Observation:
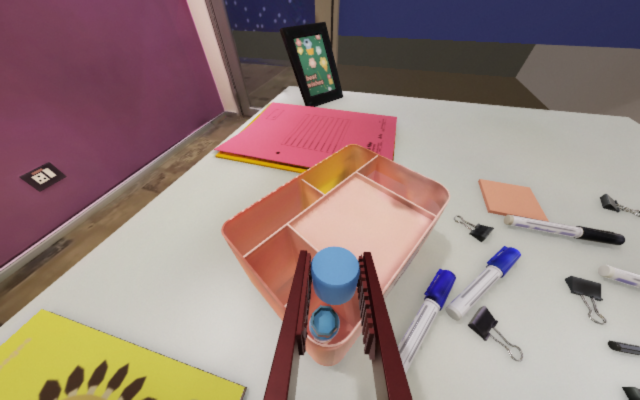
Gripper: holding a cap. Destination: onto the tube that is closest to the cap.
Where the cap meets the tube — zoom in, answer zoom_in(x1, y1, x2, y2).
zoom_in(260, 260, 380, 380)
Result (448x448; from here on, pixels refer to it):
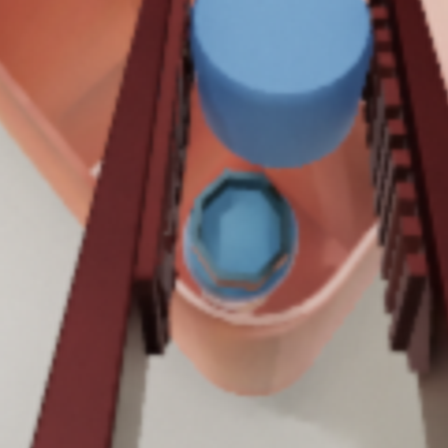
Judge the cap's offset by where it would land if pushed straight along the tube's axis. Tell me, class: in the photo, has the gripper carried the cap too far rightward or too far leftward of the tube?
It has carried it too far rightward.
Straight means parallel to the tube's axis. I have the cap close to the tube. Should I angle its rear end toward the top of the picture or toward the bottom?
Bottom
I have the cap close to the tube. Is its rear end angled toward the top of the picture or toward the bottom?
Top
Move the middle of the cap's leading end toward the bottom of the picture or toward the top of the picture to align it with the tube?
down
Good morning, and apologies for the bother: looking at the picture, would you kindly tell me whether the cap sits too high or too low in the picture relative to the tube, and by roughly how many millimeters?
Too high, by 8 mm
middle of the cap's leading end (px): (277, 97)
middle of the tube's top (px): (241, 223)
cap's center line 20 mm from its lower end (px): (280, 19)
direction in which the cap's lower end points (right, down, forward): [0.02, 0.82, 0.57]
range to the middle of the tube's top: 17.7 cm
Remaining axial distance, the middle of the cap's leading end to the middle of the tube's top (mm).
Unclear when looking along the axis: probably 29 to 48 mm. A look from the side would help.
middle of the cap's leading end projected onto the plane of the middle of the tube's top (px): (268, 178)
